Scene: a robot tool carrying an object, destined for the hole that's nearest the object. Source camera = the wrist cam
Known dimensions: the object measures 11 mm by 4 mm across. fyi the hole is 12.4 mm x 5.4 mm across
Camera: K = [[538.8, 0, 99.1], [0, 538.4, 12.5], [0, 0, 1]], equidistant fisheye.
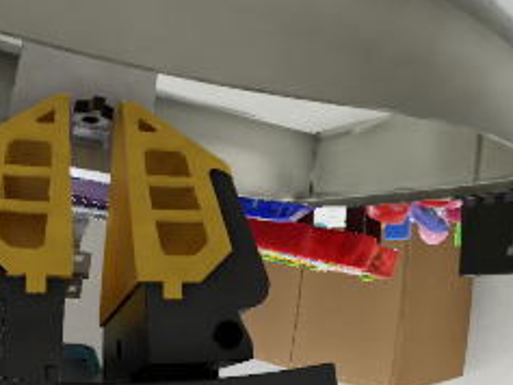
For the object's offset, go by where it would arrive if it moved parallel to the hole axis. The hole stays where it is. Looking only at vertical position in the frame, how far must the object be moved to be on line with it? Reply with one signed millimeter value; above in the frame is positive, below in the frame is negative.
-3.2 mm
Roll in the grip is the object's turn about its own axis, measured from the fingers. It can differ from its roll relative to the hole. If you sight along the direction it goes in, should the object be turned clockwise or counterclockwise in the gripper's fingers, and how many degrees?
Counterclockwise, 7.1 degrees
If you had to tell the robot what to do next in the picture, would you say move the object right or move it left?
I'd say move it right.
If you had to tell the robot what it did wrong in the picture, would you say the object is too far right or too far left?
I'd say it's too far left.
